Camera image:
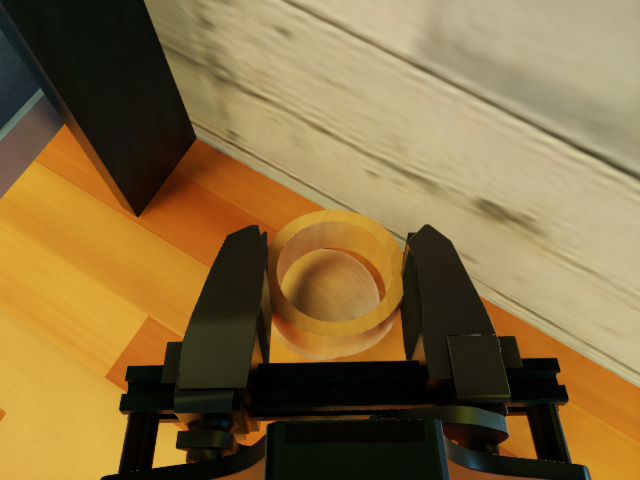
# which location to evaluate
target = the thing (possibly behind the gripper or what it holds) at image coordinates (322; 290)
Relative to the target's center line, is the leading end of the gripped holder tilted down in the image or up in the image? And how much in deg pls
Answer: 13° down

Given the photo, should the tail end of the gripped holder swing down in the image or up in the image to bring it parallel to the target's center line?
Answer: down

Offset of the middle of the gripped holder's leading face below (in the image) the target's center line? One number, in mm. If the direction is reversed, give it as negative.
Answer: 5
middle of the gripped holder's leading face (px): [333, 293]
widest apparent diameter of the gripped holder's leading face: 134 px
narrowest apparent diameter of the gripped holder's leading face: 120 px
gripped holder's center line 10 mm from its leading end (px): [333, 277]
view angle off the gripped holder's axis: 26°
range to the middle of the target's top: 18.7 cm
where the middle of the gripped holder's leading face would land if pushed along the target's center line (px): [331, 303]
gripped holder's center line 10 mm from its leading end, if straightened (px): [334, 285]
